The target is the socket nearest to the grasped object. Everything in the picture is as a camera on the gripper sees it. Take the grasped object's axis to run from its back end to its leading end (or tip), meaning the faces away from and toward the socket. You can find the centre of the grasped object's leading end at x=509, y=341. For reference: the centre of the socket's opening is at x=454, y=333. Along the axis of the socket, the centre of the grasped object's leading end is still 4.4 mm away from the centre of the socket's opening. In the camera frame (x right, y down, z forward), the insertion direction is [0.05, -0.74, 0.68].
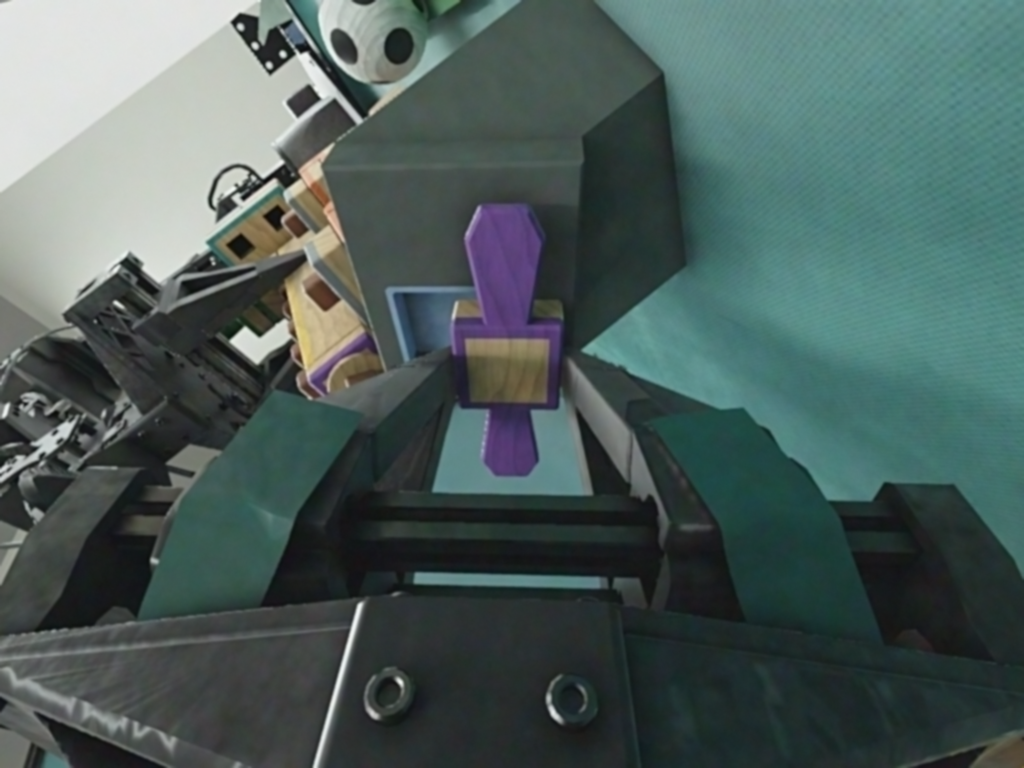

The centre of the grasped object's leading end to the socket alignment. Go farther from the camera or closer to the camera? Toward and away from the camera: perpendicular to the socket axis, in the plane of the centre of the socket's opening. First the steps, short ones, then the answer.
Leading end at x=509, y=341, socket at x=454, y=333
Gap along the axis ≈ 4.4 mm
Pushed straight in, it lands at x=510, y=332
Its miss has a component of 9.1 px closer to the camera
Scale that way ≈ 2.29 px/mm
Offset = 9.1 / 2.29 = 4.0 mm
Answer: farther
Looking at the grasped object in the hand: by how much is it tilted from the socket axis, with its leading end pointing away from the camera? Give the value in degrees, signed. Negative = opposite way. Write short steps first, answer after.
Leading end at x=509, y=341
10 mm back along its center line: x=508, y=360
If it were straight, that would be at x=508, y=364
The difference has a component of 3.4 px closer to the camera
At about 2.34 px/mm, that's 3.4 / 2.34 = 1.5 mm
Its back end leans asin(1.5 / 10) = 9° that way, so its leading end points farther from the camera
Answer: 9
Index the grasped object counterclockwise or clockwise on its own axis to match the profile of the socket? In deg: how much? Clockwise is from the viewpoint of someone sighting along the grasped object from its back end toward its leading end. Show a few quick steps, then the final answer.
Across its leading end, its midline runs from x=460, y=341 to x=559, y=342
Matched to the socket, that would run from x=460, y=342 to x=559, y=341
So it's rolled about 1° clockwise
Answer: 1 deg counterclockwise
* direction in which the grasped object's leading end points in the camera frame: [0.03, -0.63, 0.77]
